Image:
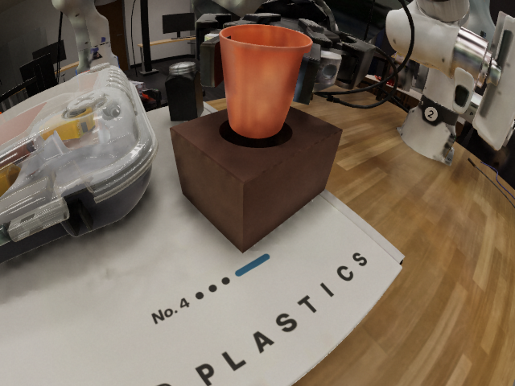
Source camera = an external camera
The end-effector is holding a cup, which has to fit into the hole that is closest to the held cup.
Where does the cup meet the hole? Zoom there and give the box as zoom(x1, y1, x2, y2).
zoom(180, 10, 350, 180)
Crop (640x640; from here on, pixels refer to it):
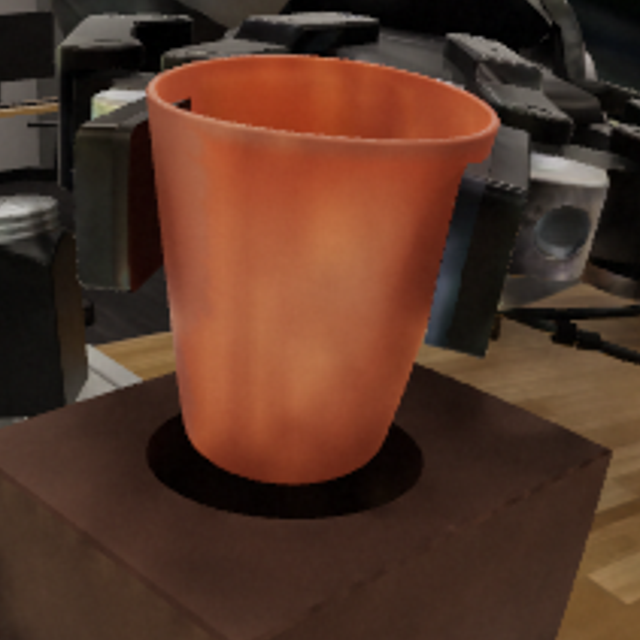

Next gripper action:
Tilt the cup's top 3° left and 12° away from the camera, pivoting on its lower end. Then slide it straight in.

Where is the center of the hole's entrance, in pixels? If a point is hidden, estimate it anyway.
(285, 447)

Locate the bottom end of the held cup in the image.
(284, 424)

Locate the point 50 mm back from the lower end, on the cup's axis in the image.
(323, 105)

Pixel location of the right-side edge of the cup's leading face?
(385, 435)

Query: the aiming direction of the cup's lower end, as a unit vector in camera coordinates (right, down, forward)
[-0.09, 0.56, 0.82]

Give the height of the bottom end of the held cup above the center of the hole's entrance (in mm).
3.5 mm

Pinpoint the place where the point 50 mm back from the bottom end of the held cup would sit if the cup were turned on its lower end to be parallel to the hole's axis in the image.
(305, 90)

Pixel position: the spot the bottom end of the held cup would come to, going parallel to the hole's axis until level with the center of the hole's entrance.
(283, 445)
